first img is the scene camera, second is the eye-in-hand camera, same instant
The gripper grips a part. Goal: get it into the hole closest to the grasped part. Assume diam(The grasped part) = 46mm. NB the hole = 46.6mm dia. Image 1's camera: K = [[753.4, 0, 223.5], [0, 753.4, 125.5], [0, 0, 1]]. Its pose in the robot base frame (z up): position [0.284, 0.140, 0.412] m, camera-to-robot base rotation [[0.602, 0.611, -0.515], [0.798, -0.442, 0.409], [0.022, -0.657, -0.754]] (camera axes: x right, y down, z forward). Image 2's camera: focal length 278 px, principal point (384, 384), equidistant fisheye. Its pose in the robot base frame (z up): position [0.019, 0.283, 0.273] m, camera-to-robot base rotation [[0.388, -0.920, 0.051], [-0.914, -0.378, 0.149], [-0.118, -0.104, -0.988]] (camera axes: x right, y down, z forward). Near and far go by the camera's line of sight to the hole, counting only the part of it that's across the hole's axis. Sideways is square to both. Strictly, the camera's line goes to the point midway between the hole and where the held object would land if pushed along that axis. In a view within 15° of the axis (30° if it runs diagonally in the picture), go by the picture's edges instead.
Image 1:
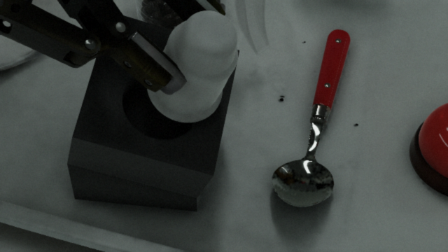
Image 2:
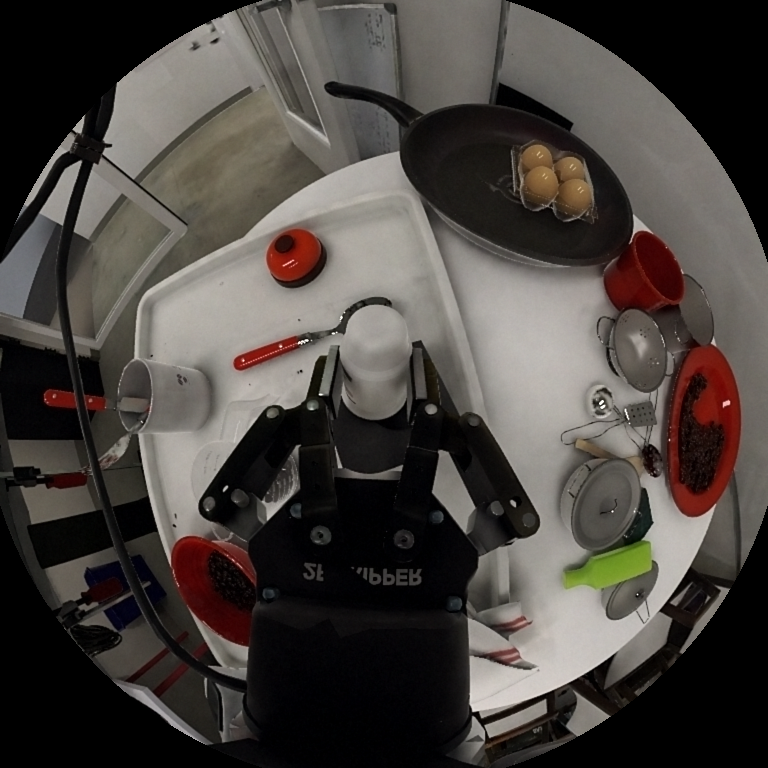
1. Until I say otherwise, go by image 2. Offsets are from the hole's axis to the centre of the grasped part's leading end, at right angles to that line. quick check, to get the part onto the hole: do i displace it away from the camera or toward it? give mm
toward the camera, 4 mm
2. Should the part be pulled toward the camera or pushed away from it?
pulled
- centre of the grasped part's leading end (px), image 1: (184, 87)
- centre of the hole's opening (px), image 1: (161, 102)
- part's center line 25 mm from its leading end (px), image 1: (193, 69)
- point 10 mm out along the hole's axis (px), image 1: (164, 95)
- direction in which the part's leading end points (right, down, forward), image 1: [-0.25, 0.37, 0.90]
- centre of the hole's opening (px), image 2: (397, 397)
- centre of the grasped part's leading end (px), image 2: (374, 388)
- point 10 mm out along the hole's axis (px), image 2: (398, 391)
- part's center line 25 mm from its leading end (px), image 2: (375, 370)
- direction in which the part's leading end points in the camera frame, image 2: [-0.05, 0.45, 0.89]
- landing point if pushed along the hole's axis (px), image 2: (374, 389)
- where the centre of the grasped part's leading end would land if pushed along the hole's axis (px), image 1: (183, 88)
